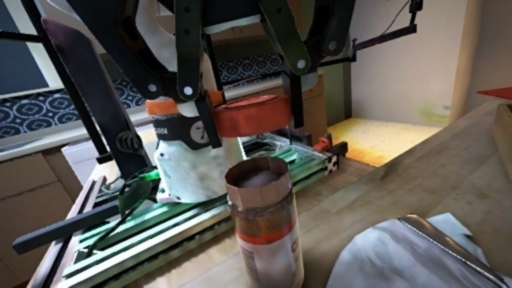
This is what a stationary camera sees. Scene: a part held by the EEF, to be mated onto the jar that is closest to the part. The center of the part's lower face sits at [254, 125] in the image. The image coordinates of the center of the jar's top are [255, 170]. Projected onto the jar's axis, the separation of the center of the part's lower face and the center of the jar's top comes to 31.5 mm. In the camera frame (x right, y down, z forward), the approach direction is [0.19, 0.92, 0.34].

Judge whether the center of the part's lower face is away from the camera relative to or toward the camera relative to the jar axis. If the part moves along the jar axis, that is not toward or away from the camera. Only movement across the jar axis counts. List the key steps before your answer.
Lower end at [254, 125], jar at [255, 170]
Gap along the axis ≈ 31.5 mm
Pushed straight on, it lands at [261, 162]
Its miss has a component of 6.0 px away from the camera
Scale that way ≈ 0.58 px/mm
Offset = 6.0 / 0.58 = 10.3 mm
Answer: Away
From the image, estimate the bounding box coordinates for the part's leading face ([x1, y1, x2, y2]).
[216, 115, 292, 138]
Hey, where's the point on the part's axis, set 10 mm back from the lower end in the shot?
[251, 112]
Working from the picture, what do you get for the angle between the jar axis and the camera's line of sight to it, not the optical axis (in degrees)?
63
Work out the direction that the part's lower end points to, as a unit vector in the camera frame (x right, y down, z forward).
[0.19, 0.93, 0.31]
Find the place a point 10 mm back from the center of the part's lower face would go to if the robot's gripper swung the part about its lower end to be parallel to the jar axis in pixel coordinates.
[251, 112]
